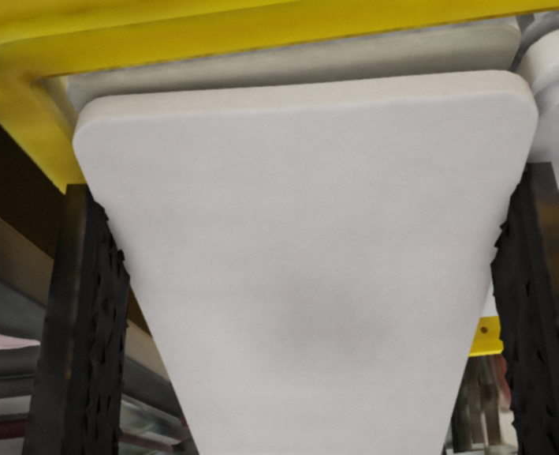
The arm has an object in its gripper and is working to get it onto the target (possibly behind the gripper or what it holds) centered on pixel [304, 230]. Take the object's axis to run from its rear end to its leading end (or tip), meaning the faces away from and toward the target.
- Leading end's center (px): (311, 343)
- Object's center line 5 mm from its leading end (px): (312, 361)
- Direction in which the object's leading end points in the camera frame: [0.02, -0.76, 0.65]
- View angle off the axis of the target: 69.0 degrees
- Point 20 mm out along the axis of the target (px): (312, 305)
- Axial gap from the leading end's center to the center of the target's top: 28.7 mm
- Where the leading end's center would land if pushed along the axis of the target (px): (300, 235)
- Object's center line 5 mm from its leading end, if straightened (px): (313, 363)

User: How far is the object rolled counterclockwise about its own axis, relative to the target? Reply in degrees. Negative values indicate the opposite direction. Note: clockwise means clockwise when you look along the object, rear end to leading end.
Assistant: -0.8

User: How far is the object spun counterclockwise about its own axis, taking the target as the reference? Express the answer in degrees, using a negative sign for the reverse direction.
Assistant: -0.8

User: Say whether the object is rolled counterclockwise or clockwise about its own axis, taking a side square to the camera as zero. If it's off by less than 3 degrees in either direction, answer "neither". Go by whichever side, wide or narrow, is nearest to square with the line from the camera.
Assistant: neither

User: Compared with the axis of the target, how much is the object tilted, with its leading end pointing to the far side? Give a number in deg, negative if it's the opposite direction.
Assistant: 19.2

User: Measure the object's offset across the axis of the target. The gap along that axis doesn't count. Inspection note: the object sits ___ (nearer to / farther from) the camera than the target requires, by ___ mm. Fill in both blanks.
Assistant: Farther from, 3.1 mm

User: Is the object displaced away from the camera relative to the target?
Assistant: Yes

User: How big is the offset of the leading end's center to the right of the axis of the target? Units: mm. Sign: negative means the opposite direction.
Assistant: -1.3

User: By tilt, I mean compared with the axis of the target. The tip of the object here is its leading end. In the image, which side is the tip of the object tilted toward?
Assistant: Right

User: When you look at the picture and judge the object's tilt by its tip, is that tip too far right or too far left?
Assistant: The tip is too far right.
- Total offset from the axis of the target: 3.3 mm
